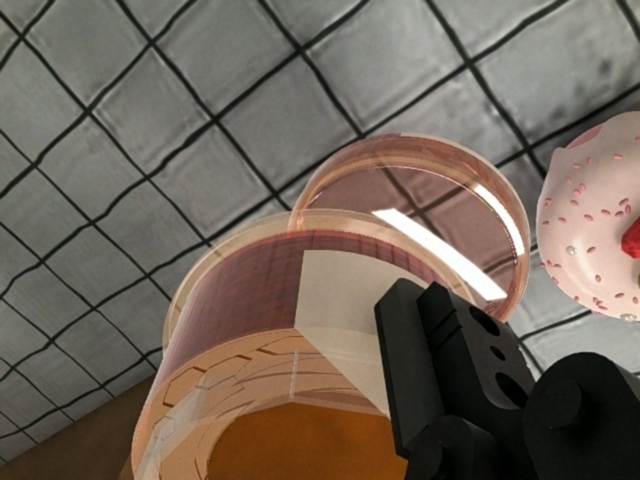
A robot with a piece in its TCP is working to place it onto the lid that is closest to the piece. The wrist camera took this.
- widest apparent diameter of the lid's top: 244 px
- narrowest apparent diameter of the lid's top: 198 px

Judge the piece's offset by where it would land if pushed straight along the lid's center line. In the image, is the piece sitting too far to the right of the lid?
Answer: No

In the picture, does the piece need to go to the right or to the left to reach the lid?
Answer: It needs to go to the right.

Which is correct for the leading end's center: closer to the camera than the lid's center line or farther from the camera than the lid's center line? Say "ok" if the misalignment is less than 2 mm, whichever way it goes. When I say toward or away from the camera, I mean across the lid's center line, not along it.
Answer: farther

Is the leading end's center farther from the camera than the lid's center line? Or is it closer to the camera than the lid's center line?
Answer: farther
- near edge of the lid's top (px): (439, 162)
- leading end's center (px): (324, 347)
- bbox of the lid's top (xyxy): [286, 157, 527, 358]

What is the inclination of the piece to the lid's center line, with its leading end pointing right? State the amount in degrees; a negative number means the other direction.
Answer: -11

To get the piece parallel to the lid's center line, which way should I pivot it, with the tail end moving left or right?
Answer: left
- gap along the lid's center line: 3.51 cm
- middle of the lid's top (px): (400, 267)
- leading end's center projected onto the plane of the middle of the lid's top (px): (353, 273)

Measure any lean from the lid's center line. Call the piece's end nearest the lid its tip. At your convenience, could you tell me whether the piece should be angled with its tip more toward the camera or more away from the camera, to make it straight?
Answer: Toward

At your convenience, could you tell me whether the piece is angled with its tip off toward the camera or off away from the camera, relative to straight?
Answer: Away
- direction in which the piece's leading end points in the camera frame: [0.04, -0.45, 0.89]
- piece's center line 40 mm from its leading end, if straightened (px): (275, 469)
